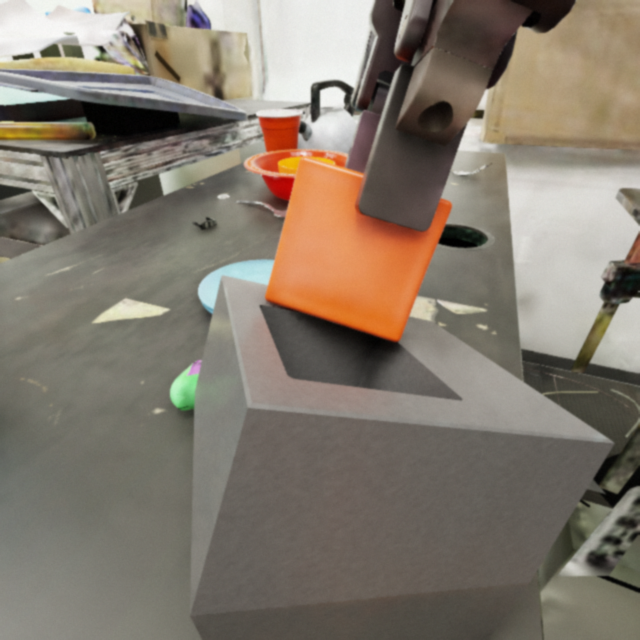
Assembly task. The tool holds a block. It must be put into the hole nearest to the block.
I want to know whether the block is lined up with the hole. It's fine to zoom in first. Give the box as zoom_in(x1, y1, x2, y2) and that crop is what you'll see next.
zoom_in(200, 150, 570, 520)
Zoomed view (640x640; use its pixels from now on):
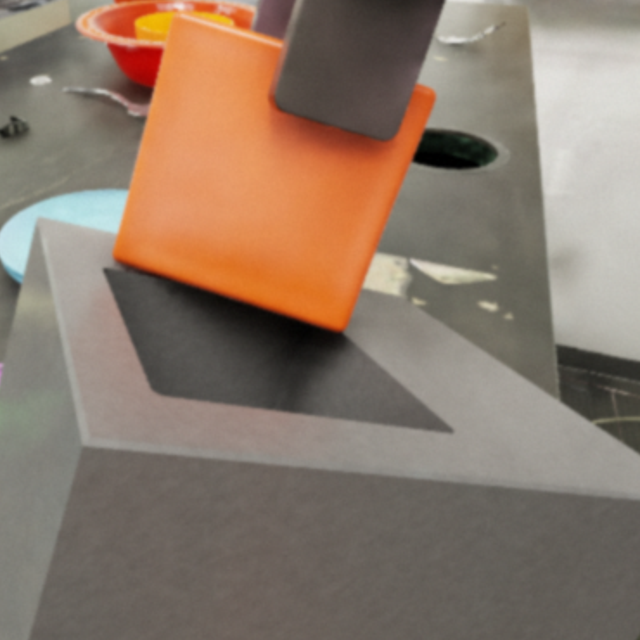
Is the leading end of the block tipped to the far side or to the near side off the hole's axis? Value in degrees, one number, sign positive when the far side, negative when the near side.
-1
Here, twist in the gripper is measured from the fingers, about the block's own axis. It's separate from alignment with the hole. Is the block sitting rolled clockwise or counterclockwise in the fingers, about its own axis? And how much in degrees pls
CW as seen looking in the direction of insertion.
Clockwise, 12°
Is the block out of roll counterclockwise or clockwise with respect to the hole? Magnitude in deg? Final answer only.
Clockwise, 24°
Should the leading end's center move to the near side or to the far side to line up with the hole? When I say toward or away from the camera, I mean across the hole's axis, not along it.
Near side
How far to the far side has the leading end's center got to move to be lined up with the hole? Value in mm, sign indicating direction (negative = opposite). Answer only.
-37.5
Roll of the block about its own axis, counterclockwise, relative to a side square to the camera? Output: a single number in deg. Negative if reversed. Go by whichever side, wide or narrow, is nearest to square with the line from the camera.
0
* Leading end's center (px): [235, 272]
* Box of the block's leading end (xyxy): [108, 225, 344, 337]
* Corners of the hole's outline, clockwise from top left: [99, 266], [317, 309], [459, 434], [153, 394]
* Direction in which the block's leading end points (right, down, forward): [-0.28, 0.92, 0.27]
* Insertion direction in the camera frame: [-0.29, 0.92, 0.28]
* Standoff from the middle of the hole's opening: 0.7 mm
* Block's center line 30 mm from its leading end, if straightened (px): [278, 137]
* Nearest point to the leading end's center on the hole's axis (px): [258, 336]
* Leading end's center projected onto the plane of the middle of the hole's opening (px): [234, 275]
